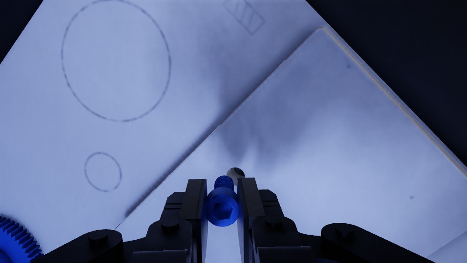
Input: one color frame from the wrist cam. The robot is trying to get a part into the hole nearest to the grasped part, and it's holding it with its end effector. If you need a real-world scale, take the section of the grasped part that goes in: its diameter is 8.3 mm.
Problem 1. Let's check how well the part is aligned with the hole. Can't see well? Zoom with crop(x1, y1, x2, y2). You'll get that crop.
crop(170, 130, 270, 230)
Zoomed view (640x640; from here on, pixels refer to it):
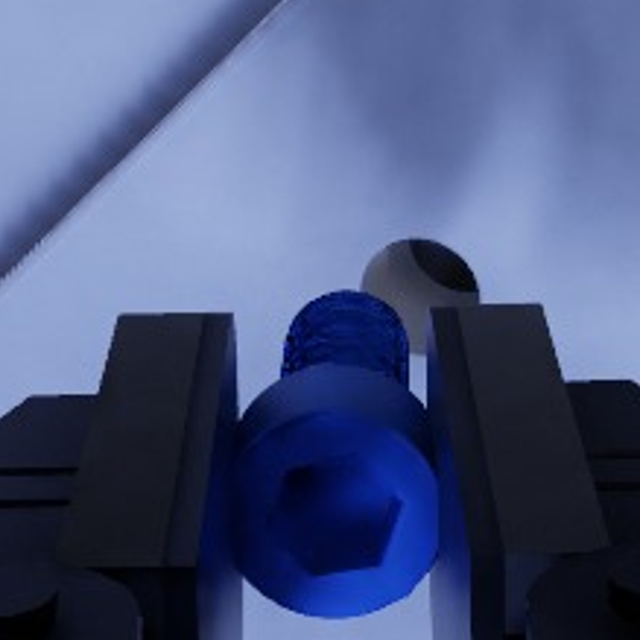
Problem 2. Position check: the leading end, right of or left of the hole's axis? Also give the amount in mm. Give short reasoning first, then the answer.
Leading end at (346, 346), hole at (419, 297)
Gap along the axis ≈ 18.1 mm
Pushed straight in, it lands at (413, 259)
Its miss has a component of 6.1 px left
Scale that way ≈ 13.14 px/mm
Offset = 6.1 / 13.14 = 0.5 mm
Answer: left, 0.5 mm
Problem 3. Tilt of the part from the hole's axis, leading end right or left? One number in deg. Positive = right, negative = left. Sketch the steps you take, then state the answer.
Leading end at (346, 346)
20 mm back along its center line: (336, 462)
If it were straight, that would be at (256, 463)
The difference has a component of 77.4 px right
At about 16.02 px/mm, that's 77.4 / 16.02 = 4.8 mm
Its tail end leans asin(4.8 / 20) = 14° that way, so its leading end points left
Answer: -14
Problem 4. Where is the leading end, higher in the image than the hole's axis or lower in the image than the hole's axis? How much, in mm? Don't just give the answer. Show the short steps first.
Leading end at (346, 346), hole at (419, 297)
Gap along the axis ≈ 18.1 mm
Pushed straight in, it lands at (413, 259)
Its miss has a component of 37.3 px up in the image
Scale that way ≈ 12.78 px/mm
Offset = 37.3 / 12.78 = 2.9 mm
Answer: higher, 2.9 mm
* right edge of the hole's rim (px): (479, 303)
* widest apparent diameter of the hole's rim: 122 px
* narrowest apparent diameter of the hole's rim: 109 px
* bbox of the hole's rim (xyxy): [362, 239, 478, 354]
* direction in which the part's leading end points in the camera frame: [0.01, -0.22, 0.97]
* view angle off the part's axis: 20°
